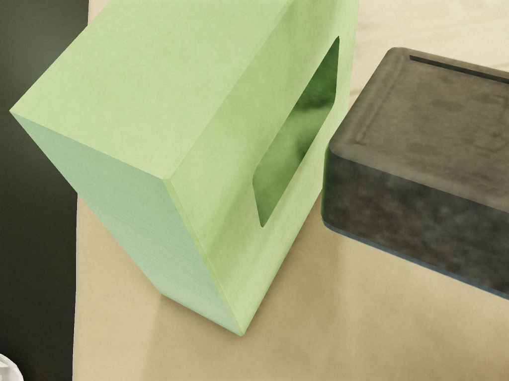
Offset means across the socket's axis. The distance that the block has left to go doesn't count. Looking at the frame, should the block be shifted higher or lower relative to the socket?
Lower
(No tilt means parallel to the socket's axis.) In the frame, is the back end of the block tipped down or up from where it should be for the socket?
up
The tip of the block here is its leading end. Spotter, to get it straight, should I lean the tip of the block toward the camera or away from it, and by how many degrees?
Toward the camera, 2°
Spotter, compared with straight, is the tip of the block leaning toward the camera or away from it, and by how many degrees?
Away from the camera, 2°
